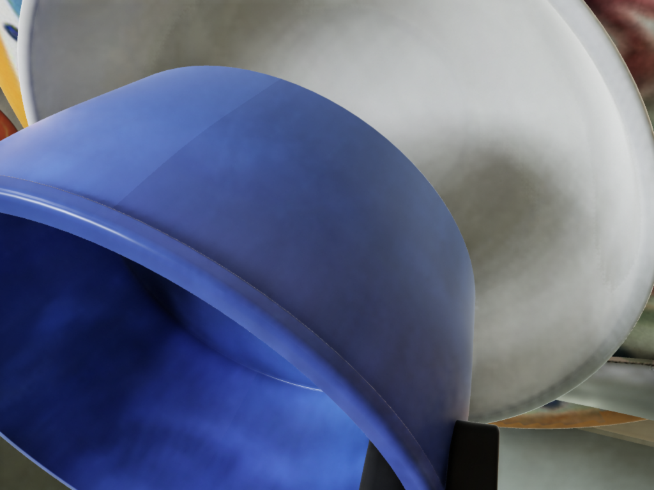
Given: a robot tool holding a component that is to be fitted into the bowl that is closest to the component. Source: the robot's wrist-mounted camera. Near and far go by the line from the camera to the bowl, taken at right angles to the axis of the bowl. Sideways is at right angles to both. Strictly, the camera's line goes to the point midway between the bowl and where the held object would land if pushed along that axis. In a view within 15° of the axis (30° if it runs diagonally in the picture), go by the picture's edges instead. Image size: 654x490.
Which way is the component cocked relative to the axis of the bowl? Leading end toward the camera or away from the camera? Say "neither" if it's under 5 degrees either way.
neither
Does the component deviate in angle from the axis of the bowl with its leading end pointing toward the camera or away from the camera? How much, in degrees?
toward, 1 degree
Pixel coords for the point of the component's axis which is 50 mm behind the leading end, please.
[144, 441]
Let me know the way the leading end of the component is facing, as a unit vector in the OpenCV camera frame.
[0.38, -0.64, 0.66]
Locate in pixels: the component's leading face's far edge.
[212, 339]
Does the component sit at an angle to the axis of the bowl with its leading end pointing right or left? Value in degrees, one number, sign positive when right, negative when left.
-1
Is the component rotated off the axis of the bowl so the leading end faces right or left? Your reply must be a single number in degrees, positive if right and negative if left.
-1
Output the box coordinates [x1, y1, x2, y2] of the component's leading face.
[95, 64, 476, 388]
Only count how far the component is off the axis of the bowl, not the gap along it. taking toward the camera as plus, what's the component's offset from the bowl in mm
-10.4 mm
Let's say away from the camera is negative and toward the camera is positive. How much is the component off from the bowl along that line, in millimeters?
-10.4 mm
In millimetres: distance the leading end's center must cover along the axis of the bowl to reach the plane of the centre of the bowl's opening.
4.9 mm
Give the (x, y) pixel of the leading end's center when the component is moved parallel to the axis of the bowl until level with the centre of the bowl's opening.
[280, 241]
